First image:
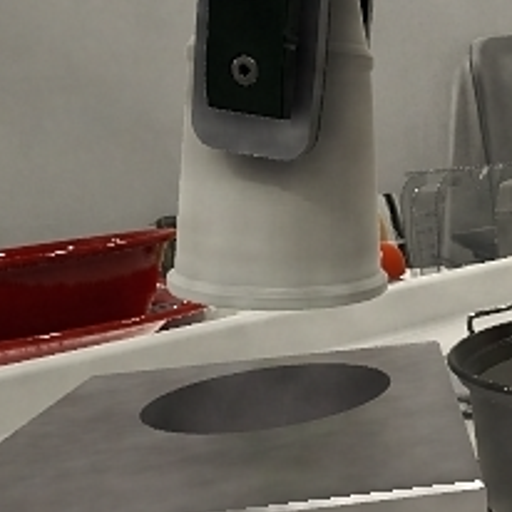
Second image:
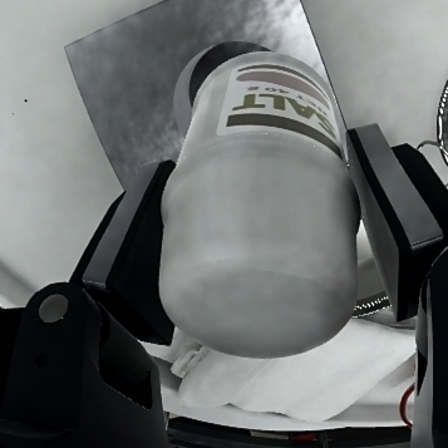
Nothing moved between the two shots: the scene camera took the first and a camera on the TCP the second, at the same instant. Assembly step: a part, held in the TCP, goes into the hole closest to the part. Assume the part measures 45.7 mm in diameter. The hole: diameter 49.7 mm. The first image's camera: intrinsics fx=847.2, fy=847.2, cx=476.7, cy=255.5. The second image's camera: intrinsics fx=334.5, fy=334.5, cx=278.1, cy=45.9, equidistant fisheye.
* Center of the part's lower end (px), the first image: [280, 285]
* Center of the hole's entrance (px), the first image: [269, 393]
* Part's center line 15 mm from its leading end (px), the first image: [281, 216]
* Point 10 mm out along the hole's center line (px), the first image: [264, 346]
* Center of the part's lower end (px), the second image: [264, 122]
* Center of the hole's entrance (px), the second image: [237, 107]
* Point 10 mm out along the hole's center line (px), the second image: [235, 114]
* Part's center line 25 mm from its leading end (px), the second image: [261, 163]
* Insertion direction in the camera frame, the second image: [-0.04, -0.06, 1.00]
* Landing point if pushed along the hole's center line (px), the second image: [264, 106]
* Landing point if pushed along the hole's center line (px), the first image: [290, 380]

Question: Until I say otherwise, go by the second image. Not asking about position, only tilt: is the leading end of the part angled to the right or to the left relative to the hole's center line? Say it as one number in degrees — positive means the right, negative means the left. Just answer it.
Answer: 2

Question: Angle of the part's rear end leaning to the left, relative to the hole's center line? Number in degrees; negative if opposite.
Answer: 2

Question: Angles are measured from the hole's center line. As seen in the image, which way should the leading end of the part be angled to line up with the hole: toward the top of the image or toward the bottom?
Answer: bottom

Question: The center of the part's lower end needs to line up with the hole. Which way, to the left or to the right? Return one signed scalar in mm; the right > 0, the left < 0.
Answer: -10

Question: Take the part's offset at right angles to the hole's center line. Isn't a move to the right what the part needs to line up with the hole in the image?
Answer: No
